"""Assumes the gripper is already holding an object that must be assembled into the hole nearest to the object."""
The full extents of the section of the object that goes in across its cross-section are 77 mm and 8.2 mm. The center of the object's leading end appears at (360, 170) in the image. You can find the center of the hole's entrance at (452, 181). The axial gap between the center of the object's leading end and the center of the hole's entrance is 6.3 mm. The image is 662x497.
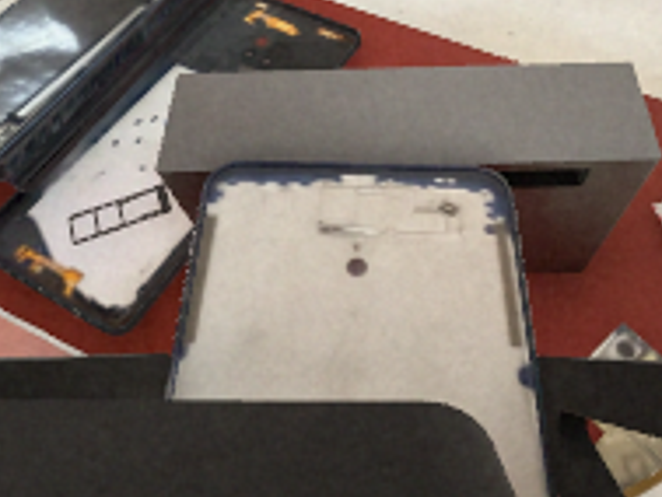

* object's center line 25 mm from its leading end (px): (359, 257)
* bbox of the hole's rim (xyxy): [315, 168, 592, 193]
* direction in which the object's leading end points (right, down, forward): [-0.02, -0.86, 0.51]
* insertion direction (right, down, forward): [-0.02, -0.86, 0.50]
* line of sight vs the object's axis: 55.6°
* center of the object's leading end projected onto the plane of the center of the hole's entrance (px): (360, 150)
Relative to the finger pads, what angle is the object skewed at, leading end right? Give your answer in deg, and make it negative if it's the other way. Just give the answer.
-0.4
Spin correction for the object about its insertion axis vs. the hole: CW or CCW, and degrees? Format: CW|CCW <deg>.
CCW 4.9
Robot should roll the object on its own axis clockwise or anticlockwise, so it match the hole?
anticlockwise
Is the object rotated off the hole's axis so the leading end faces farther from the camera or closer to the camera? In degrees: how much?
0.6° farther
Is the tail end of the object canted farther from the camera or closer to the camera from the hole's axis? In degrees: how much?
0.6° closer
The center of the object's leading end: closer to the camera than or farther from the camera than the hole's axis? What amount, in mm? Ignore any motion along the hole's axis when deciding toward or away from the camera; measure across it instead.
17 mm closer
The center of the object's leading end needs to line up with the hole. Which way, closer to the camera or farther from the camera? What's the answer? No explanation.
farther
